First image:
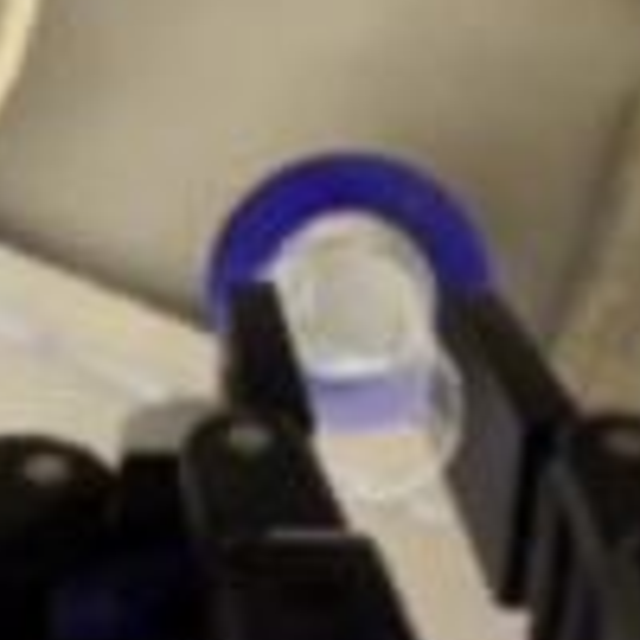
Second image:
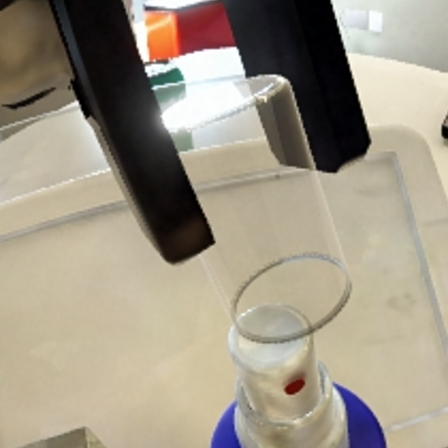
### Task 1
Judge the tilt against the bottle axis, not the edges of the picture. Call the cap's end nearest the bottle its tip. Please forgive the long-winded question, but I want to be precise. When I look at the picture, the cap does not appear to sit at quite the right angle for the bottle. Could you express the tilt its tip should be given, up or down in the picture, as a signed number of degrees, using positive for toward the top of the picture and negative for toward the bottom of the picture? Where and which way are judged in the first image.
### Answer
-14°

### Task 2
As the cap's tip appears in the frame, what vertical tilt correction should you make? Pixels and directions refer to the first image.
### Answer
Tip tilted down

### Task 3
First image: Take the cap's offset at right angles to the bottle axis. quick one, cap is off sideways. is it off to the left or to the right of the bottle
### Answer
to the left

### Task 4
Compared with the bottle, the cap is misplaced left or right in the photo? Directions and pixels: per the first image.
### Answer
Left

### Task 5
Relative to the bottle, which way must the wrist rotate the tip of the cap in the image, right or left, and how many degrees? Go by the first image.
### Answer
Right, 7 degrees

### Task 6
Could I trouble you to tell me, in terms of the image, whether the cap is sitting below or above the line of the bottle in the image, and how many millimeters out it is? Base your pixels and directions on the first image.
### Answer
Below, 1.2 mm

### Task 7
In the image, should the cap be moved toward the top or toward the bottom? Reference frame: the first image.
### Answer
Top
